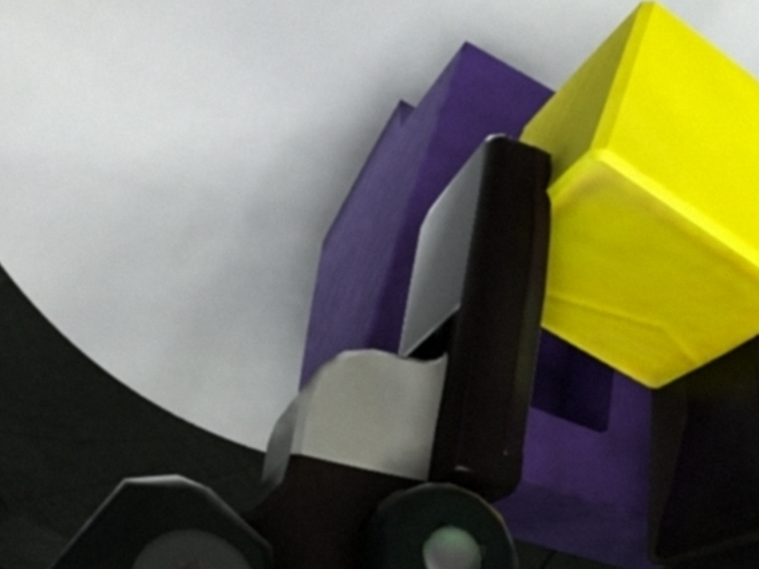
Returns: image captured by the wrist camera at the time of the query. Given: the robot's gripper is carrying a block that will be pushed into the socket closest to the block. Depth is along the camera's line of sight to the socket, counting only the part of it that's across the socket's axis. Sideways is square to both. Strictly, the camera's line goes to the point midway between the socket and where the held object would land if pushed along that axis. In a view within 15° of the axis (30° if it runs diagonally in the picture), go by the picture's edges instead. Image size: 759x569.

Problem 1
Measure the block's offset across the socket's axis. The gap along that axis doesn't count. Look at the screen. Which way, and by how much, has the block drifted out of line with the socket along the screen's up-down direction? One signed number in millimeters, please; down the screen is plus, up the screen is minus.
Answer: -2.3 mm
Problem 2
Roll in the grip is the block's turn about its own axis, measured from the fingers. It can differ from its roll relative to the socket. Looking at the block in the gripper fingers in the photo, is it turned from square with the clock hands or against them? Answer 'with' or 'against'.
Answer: with
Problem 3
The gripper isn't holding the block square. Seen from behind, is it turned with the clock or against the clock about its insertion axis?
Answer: It's turned with the clock.
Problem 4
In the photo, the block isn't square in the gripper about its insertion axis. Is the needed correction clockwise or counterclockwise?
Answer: Counterclockwise
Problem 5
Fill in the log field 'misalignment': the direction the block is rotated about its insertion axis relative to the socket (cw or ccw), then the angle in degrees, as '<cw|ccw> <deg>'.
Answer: cw 7
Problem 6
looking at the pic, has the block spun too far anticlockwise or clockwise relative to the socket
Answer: clockwise
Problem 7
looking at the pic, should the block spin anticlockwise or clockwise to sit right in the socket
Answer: anticlockwise
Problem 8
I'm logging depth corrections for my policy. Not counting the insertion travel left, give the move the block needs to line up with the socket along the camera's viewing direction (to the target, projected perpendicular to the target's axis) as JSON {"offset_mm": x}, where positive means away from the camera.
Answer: {"offset_mm": 2.3}
